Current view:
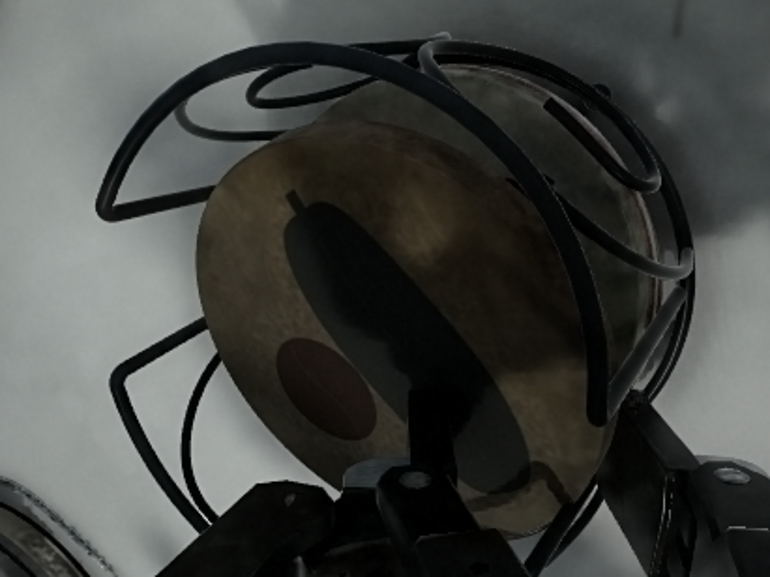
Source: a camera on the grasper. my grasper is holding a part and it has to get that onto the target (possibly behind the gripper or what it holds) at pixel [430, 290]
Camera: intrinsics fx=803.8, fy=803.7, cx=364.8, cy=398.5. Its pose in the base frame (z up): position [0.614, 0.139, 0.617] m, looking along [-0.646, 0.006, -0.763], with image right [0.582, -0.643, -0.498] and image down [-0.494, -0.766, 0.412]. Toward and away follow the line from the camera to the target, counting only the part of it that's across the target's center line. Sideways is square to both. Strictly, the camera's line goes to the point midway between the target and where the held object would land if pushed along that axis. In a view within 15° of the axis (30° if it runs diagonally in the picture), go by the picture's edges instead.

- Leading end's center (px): (397, 342)
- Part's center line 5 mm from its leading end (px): (385, 355)
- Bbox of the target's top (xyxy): [265, 74, 638, 470]
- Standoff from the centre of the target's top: 26 mm
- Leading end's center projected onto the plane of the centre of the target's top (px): (446, 304)
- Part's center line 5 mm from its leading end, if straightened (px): (386, 350)
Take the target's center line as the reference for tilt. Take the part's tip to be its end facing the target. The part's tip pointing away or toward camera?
toward
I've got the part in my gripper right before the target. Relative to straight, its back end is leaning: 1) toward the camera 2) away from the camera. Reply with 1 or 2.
2
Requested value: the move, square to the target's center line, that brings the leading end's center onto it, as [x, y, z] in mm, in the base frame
[-0.9, 5.2, 0.0]
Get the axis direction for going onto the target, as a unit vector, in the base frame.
[0.00, 0.00, -1.00]
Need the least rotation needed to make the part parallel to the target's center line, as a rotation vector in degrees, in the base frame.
[-6, 12, 0]
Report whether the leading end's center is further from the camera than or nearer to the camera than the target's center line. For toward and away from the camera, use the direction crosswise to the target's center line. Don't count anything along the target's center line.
Nearer
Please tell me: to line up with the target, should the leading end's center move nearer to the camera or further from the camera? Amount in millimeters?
Further, 1 mm
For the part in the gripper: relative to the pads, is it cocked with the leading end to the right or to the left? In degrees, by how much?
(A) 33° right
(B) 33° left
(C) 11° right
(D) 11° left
A
